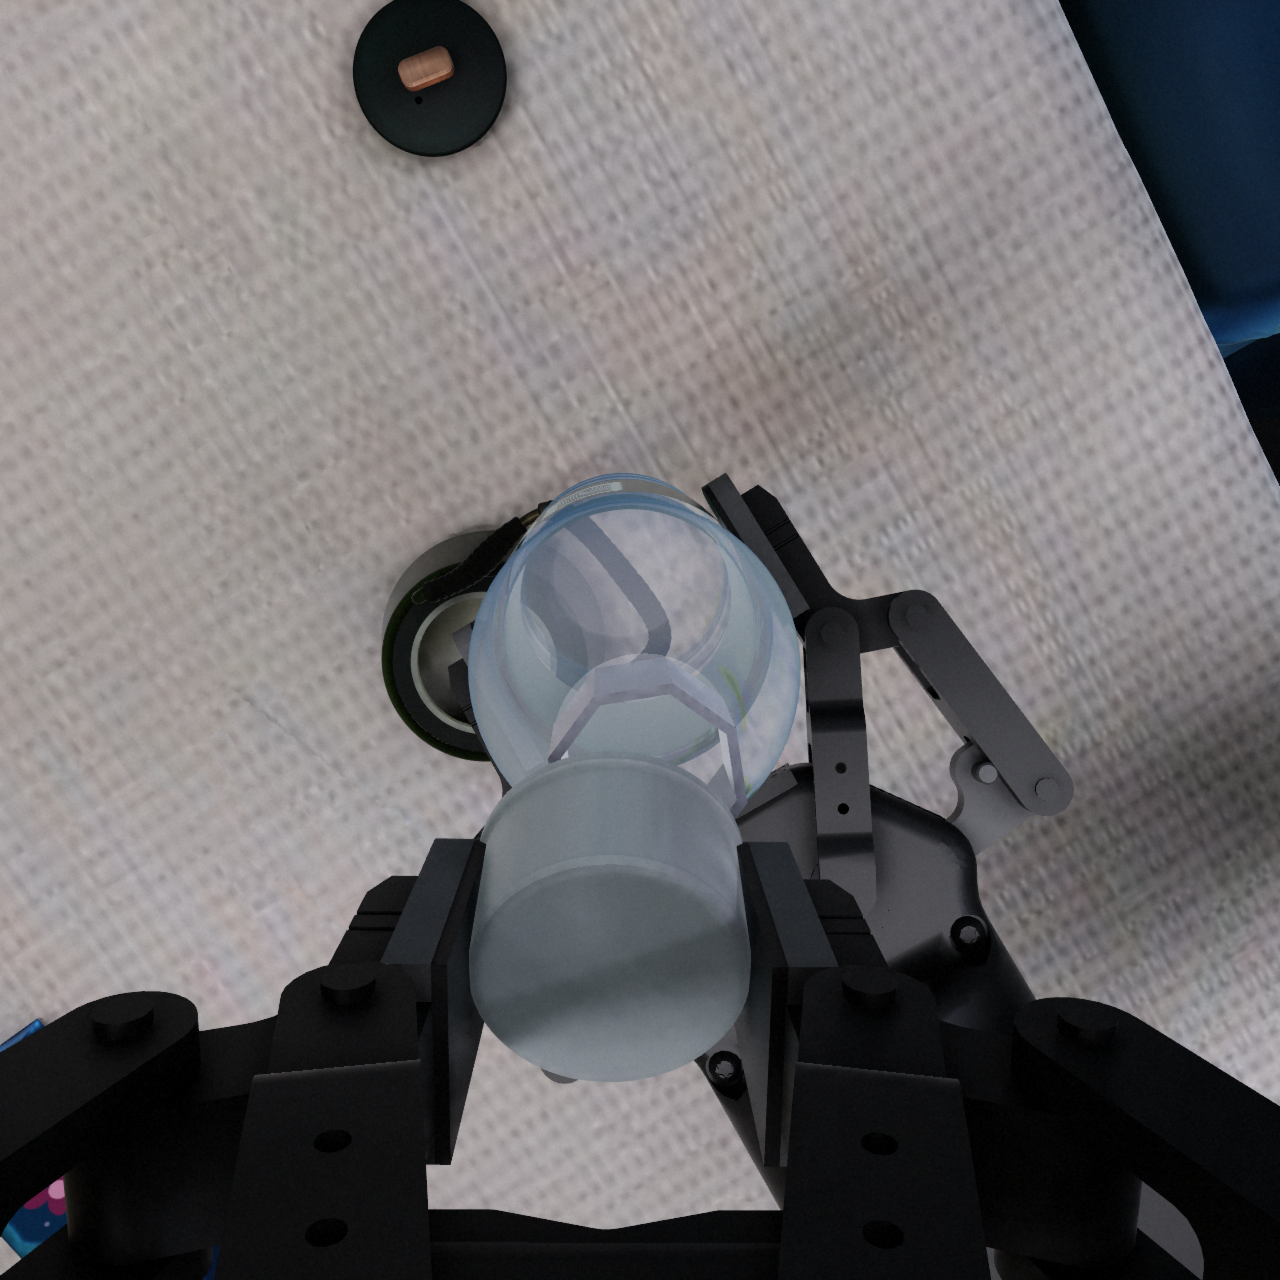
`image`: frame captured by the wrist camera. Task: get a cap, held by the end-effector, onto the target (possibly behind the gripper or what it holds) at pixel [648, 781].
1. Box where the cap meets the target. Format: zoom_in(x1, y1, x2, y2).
zoom_in(360, 570, 900, 1110)
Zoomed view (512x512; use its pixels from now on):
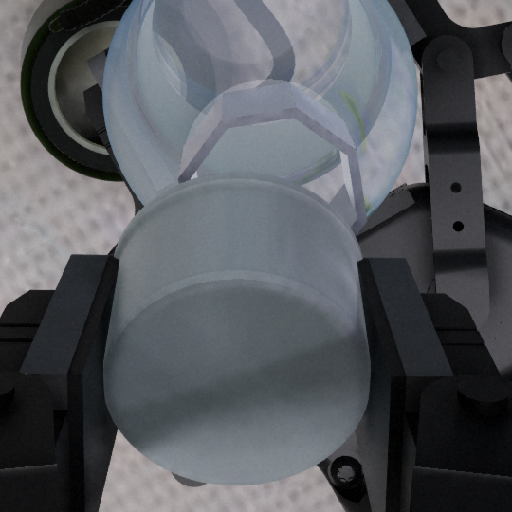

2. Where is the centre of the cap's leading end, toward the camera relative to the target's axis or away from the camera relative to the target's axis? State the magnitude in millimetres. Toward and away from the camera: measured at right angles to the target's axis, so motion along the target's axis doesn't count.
Away, 8.5 mm

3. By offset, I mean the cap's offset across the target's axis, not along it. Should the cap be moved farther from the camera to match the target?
No

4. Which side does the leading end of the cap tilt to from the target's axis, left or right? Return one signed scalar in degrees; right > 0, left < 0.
1.3

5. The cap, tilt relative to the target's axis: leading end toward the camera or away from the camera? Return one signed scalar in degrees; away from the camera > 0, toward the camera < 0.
-14.4

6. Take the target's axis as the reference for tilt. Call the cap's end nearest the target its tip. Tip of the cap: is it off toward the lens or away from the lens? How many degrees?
Toward the lens, 14.4°

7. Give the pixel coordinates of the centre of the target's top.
[273, 200]

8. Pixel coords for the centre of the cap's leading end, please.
[238, 279]

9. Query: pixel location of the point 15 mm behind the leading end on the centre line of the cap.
[237, 352]

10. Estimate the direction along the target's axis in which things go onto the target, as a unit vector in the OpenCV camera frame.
[-0.03, -0.19, 0.98]

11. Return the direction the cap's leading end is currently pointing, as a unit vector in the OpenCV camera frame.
[-0.01, -0.43, 0.90]

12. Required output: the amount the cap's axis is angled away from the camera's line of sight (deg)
36.0°

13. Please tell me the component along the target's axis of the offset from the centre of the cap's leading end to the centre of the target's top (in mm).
7.5 mm

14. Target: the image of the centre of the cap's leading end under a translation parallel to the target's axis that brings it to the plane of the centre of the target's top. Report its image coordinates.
[238, 259]
